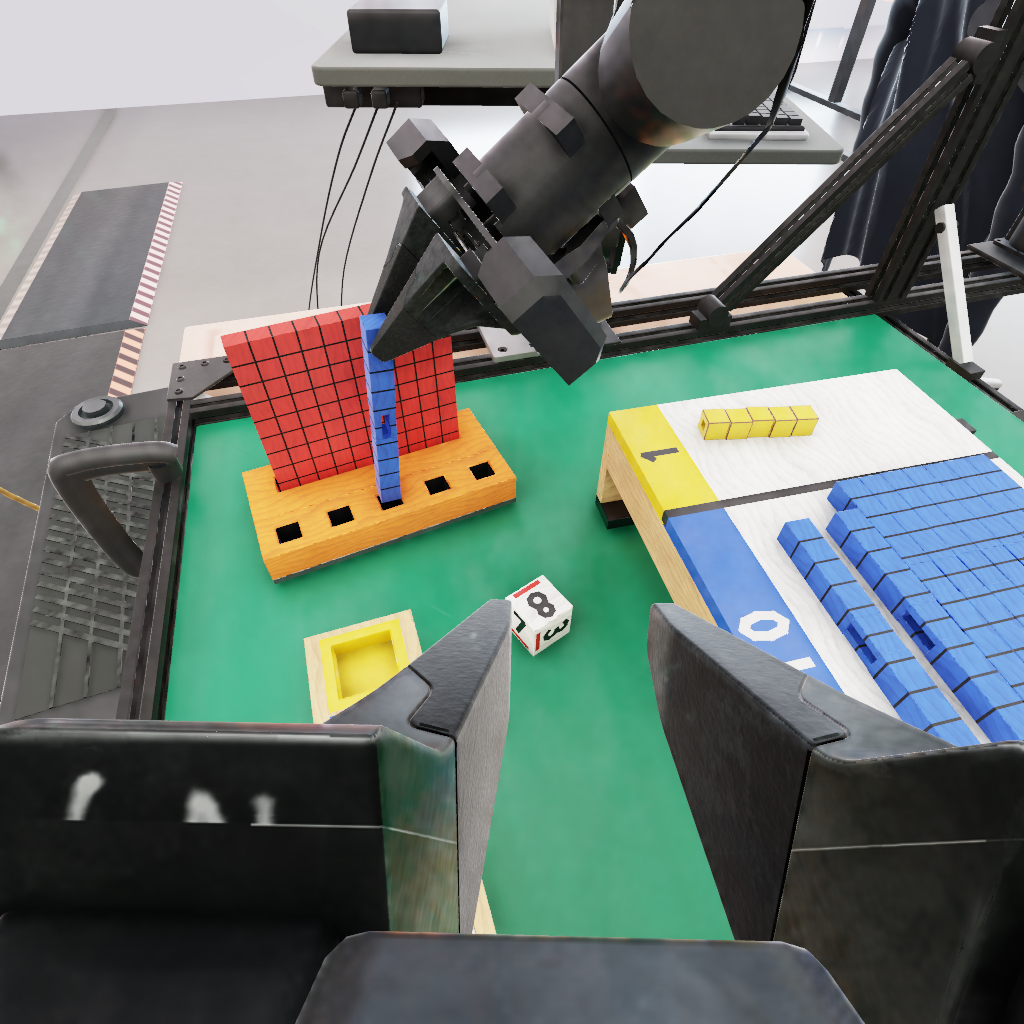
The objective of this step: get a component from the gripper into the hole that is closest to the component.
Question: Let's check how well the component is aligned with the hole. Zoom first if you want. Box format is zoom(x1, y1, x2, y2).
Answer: zoom(330, 410, 440, 520)
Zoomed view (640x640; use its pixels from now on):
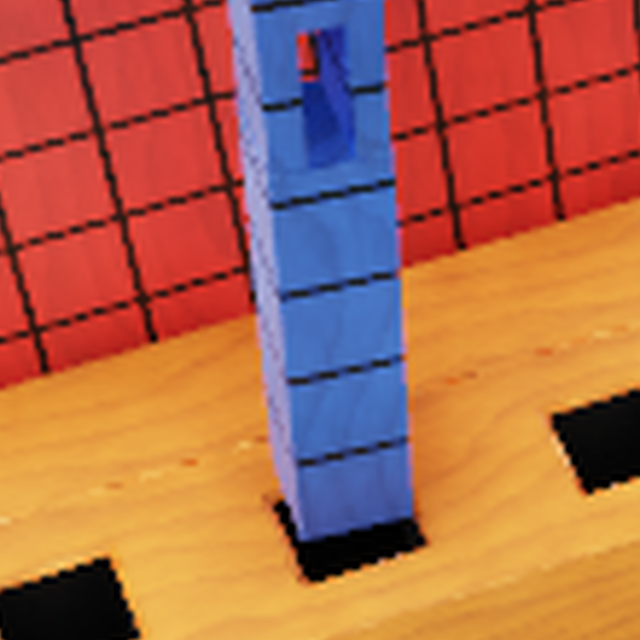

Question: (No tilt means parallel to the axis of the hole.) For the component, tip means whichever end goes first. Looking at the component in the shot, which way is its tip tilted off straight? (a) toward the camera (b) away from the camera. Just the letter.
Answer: b

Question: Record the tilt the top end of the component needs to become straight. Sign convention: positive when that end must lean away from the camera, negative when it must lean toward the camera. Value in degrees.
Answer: 4°

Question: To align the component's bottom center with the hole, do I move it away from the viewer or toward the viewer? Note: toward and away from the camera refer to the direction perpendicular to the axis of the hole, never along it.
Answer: Toward

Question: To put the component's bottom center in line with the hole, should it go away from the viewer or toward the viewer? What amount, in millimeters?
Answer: 2.1 mm toward

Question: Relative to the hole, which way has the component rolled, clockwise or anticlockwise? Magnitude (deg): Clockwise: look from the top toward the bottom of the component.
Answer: 2° clockwise

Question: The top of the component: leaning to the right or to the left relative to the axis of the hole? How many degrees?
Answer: 5° right

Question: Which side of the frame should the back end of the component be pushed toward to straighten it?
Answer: Left

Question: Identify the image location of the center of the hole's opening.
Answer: (349, 519)

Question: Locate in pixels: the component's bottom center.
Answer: (343, 489)

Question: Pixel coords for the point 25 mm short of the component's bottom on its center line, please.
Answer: (331, 347)

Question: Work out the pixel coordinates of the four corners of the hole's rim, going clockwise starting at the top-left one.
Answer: (265, 496), (392, 456), (433, 542), (304, 584)

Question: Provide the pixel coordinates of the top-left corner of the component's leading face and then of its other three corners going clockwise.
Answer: (272, 461), (383, 436), (414, 516), (301, 543)

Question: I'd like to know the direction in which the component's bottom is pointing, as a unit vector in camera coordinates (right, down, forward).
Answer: [-0.10, 0.64, 0.76]

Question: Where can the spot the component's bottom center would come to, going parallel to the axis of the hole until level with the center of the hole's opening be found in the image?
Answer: (347, 507)

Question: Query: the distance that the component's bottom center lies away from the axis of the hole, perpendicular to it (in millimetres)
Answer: 2.1
